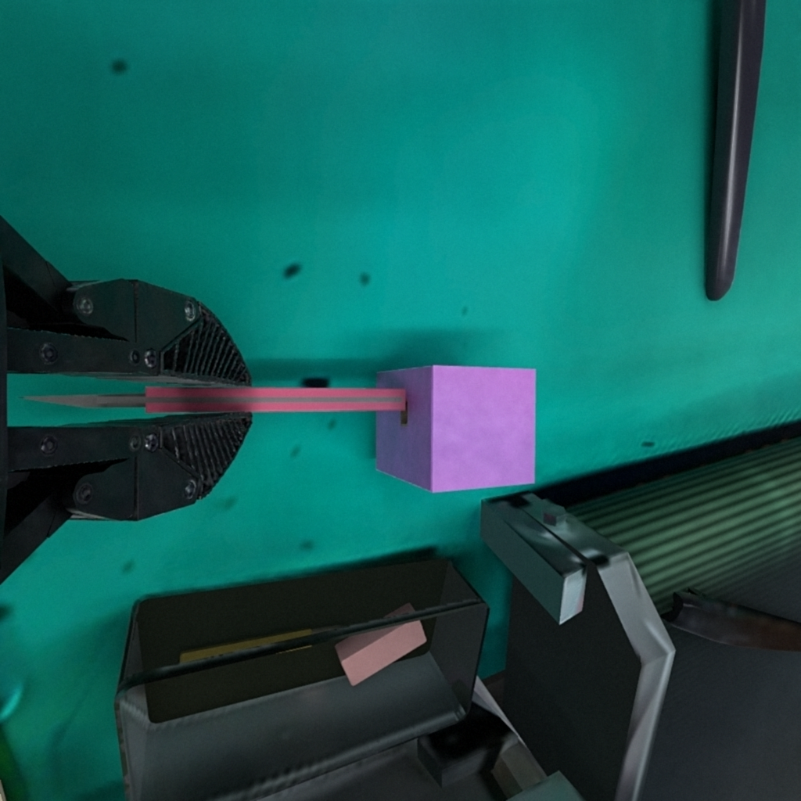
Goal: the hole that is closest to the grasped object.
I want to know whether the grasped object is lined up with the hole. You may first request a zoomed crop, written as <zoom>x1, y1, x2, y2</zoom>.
<zoom>340, 350, 440, 450</zoom>
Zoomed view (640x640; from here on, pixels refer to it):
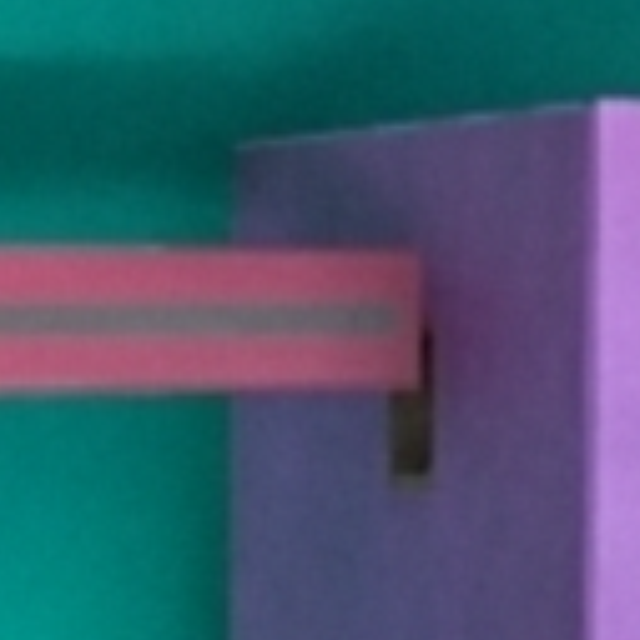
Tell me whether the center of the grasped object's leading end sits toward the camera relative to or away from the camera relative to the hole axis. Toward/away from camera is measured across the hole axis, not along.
toward
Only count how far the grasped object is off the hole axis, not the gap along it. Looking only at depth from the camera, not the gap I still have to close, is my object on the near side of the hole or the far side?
It's on the near side.
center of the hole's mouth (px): (411, 401)
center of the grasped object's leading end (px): (409, 318)
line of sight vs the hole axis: 65°
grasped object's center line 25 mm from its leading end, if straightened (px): (92, 317)
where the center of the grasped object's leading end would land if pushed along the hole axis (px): (425, 318)
